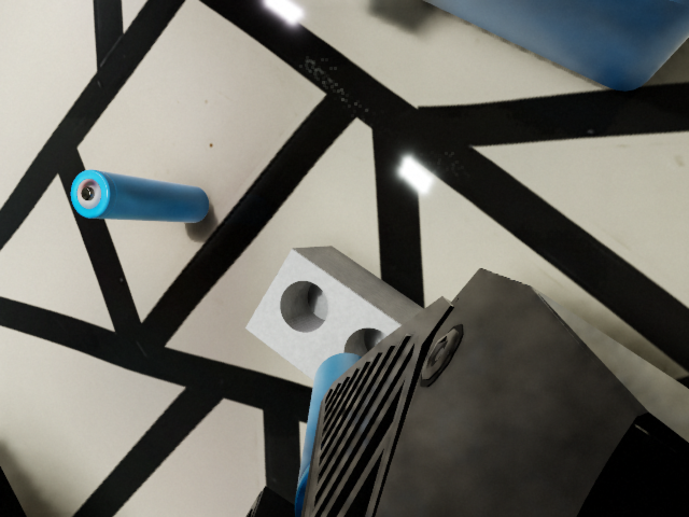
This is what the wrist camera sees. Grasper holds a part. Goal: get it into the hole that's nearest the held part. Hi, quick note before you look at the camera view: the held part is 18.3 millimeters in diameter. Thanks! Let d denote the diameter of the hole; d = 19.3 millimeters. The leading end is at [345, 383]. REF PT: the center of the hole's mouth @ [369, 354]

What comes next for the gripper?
Swing the part's back end 18° to the left, pivoting on its leading end. Shift the part 2.2 mm to the left. Then guide it straight in.
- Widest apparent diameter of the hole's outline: 55 px
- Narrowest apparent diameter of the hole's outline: 51 px
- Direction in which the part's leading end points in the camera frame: [-0.02, -0.05, 1.00]
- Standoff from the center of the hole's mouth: 35.5 mm
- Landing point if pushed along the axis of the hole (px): [375, 355]
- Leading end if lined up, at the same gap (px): [338, 382]
